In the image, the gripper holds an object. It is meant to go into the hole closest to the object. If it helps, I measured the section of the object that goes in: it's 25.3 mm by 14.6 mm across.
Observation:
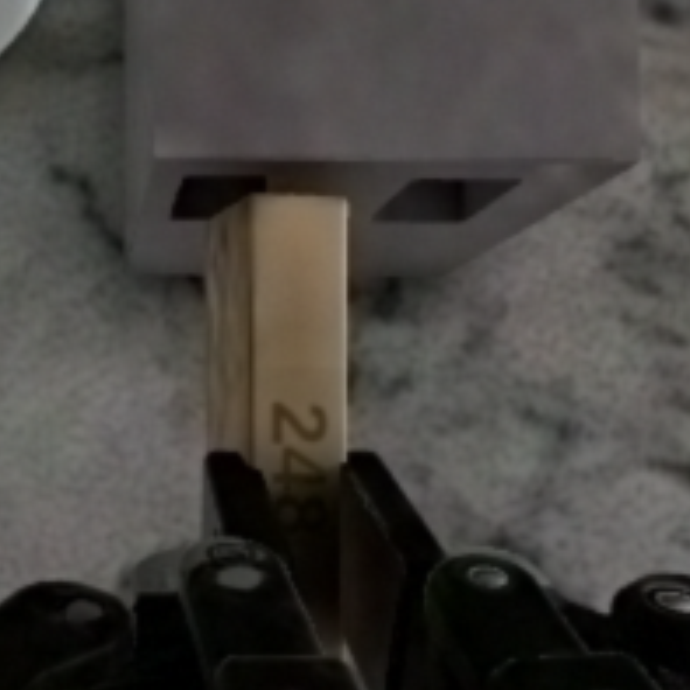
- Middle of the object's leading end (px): (271, 208)
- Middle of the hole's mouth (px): (227, 199)
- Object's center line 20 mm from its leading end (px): (270, 345)
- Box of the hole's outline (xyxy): [167, 175, 297, 220]
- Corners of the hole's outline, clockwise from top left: (183, 175), (297, 176), (265, 220), (167, 219)
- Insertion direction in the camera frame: [0.00, -1.00, 0.03]
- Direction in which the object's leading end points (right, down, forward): [0.01, -1.00, -0.04]
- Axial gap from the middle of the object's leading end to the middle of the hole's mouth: 3 mm
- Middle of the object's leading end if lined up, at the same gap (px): (227, 221)
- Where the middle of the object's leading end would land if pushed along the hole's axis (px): (271, 186)
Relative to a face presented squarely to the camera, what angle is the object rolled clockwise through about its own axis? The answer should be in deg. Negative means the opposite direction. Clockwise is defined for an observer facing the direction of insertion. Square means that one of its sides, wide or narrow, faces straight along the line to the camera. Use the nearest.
17.5
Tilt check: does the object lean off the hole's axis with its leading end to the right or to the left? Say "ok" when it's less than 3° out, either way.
ok
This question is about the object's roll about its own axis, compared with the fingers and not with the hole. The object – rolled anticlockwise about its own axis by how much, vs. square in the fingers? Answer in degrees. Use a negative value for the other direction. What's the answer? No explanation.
-7.2
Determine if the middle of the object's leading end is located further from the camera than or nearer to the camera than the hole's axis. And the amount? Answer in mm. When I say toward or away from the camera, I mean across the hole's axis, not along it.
7 mm nearer
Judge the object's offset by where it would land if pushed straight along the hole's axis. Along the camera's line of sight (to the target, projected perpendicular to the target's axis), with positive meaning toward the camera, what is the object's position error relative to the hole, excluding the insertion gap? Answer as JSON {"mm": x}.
{"mm": 7}
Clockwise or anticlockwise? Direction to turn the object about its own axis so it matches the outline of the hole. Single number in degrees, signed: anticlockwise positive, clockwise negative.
7.8
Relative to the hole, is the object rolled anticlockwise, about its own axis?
No
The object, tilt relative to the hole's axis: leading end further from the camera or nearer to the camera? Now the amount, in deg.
4.0° nearer
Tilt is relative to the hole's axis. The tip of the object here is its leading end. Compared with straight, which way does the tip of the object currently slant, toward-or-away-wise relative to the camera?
Toward the camera
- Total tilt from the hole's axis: 4.1°
